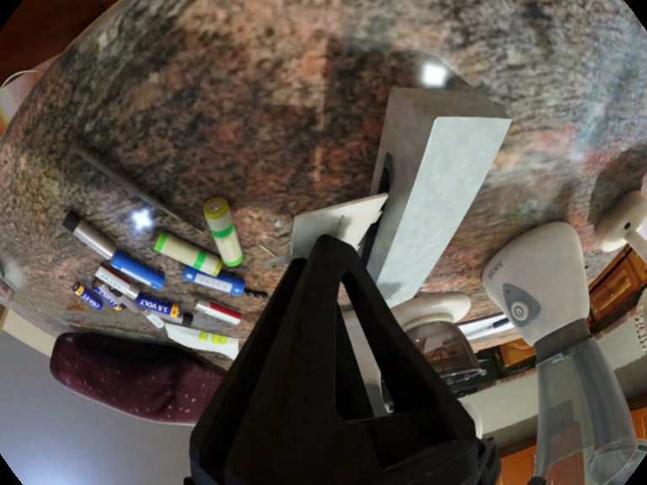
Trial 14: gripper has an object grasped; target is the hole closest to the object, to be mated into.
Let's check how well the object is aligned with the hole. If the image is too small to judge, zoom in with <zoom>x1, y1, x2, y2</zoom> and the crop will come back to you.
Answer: <zoom>220, 100, 450, 330</zoom>
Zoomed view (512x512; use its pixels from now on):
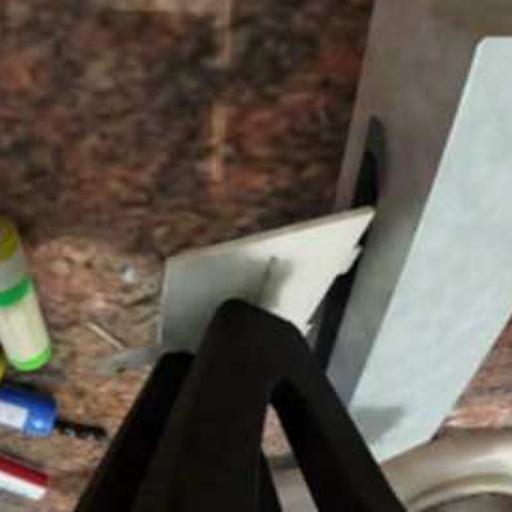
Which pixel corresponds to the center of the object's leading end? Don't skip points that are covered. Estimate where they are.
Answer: (328, 298)
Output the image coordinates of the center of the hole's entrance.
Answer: (340, 290)
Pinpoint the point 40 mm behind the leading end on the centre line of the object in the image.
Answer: (119, 362)
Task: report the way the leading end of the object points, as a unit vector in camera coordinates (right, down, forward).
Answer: [0.91, -0.28, 0.30]
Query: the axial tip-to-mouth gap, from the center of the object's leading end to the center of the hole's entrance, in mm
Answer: 1.5 mm
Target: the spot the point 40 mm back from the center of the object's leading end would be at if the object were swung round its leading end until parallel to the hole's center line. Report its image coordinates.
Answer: (118, 361)
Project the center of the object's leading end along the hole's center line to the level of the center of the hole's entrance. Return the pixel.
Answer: (335, 295)
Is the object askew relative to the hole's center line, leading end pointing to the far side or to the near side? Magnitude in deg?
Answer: far side, 1°
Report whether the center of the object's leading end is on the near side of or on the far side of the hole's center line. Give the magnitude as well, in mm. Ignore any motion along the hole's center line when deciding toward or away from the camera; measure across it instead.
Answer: far side, 2.6 mm
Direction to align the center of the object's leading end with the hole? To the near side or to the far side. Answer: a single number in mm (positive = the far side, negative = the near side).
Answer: -2.6
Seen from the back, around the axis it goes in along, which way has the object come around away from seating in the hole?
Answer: Clockwise
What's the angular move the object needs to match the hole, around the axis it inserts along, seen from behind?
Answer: 14 degrees counterclockwise
